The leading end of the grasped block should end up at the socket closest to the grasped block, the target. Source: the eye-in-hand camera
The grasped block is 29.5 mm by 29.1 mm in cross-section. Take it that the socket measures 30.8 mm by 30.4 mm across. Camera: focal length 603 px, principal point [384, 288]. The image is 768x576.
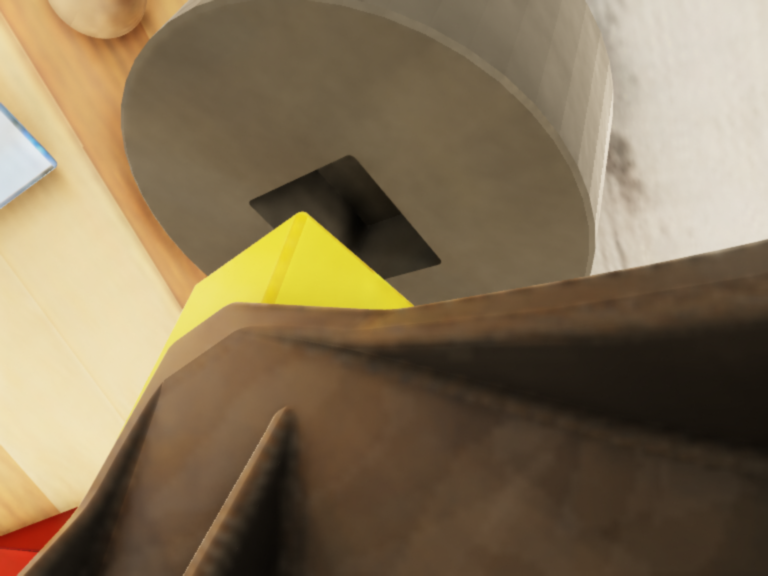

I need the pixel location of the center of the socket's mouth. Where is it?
[343, 232]
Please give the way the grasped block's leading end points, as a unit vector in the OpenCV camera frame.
[0.16, -0.73, 0.67]
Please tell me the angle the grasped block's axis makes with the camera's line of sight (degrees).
51°
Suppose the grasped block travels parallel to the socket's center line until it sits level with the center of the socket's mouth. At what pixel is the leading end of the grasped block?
[358, 201]
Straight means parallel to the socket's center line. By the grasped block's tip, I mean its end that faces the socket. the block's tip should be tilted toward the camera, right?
yes
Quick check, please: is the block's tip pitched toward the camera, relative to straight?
No
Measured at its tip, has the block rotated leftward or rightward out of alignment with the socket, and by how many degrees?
Leftward, 6°
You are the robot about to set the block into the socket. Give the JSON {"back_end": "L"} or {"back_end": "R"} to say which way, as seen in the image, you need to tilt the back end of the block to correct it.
{"back_end": "L"}
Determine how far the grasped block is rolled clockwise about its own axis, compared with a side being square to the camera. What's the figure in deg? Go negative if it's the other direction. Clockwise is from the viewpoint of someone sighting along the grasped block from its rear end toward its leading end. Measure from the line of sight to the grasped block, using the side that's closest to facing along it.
+30
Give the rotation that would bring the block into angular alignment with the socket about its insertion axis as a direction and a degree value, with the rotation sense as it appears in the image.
clockwise 6 deg
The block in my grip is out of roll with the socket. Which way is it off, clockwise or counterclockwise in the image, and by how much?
Counterclockwise, by 6°.
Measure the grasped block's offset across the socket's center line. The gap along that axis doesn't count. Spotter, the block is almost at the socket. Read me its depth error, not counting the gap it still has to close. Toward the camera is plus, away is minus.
+10 mm
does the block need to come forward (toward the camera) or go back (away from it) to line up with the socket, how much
back, 10 mm
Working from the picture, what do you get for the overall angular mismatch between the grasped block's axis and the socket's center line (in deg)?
9°
